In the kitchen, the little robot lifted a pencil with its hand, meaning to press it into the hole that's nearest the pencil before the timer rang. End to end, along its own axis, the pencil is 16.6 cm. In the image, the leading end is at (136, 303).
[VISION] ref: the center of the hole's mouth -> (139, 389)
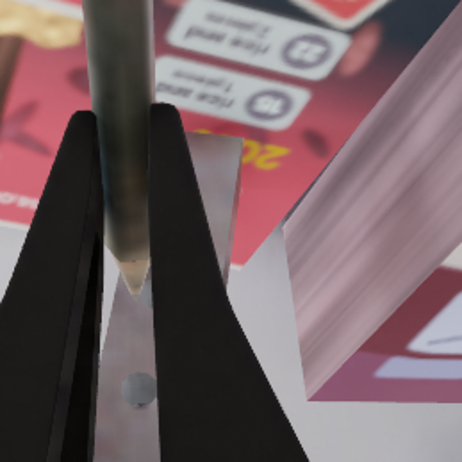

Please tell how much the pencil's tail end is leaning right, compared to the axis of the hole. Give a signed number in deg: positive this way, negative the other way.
0
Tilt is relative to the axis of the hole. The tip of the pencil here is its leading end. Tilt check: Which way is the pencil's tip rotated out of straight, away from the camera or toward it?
The tip is rotated 4° toward the camera.
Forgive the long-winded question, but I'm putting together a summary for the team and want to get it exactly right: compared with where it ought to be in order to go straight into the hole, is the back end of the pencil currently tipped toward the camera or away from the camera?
Away
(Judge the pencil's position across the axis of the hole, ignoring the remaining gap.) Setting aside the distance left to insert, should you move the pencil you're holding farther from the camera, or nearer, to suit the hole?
Nearer
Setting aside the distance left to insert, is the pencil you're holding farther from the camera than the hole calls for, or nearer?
Farther
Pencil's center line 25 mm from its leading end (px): (129, 203)
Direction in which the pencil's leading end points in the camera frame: [0.06, 0.68, 0.73]
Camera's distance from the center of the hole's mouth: 18.5 cm
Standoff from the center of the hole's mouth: 19 mm
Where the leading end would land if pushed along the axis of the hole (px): (140, 360)
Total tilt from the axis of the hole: 4°
